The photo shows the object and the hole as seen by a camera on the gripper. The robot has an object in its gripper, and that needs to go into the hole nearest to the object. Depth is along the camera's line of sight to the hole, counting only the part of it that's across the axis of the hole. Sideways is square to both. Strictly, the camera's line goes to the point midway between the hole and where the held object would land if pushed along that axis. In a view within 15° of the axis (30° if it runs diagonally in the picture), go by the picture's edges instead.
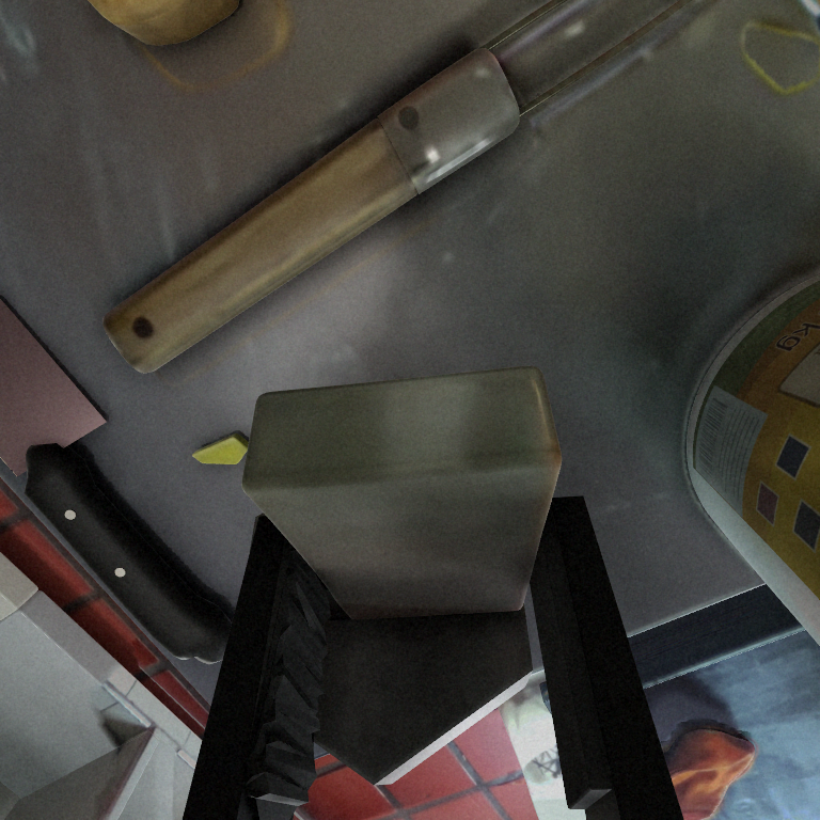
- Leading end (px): (432, 583)
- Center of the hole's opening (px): (378, 584)
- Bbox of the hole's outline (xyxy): [292, 548, 465, 622]
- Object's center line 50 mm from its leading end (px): (414, 510)
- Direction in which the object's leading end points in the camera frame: [0.11, 0.56, 0.82]
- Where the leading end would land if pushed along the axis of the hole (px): (432, 584)
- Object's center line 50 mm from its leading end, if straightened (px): (413, 507)
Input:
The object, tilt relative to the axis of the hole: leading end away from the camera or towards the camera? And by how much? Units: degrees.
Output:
Away, 1°
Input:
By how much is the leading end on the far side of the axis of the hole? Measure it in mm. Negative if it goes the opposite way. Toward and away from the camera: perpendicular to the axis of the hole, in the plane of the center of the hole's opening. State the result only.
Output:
-6
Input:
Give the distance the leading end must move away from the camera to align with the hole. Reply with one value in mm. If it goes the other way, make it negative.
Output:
6
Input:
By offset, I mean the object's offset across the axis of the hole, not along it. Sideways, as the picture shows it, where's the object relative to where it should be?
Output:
Too far right
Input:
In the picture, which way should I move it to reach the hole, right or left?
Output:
left
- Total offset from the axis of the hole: 16 mm
